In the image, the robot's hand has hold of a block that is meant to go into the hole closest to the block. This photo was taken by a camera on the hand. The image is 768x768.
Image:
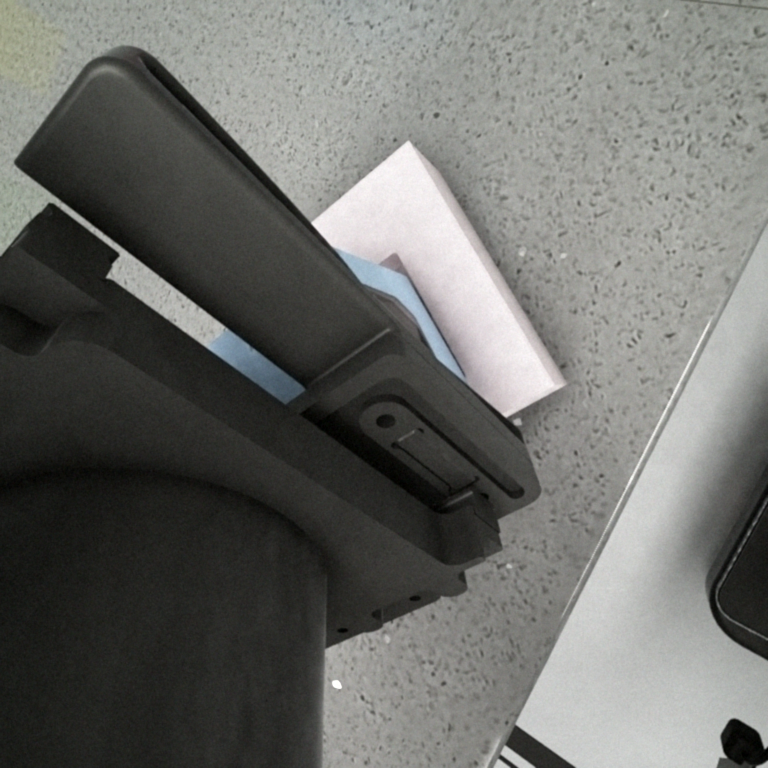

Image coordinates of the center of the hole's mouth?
(373, 350)

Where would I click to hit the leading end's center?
(384, 375)

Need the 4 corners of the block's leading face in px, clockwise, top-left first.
(302, 351), (406, 274), (480, 403), (364, 472)

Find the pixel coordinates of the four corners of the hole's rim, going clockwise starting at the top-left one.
(293, 328), (395, 250), (466, 377), (351, 446)

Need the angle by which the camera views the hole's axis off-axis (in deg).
27

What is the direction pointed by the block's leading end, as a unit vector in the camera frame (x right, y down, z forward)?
[0.44, -0.02, 0.90]

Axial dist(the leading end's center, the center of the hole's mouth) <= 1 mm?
No

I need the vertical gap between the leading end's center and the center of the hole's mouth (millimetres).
3.1

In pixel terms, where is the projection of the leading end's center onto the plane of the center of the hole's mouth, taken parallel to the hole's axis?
(388, 375)

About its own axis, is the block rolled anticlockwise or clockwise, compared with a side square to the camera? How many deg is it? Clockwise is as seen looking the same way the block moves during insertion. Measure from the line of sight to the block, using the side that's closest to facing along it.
30° anticlockwise

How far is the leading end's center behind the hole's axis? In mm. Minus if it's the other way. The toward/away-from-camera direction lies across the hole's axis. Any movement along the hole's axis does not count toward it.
-7.1

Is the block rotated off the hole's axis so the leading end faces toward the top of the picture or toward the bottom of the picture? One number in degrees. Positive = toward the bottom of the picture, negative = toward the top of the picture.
-1

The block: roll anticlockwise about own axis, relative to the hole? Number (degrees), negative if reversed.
1

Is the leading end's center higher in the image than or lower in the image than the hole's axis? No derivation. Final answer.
Lower
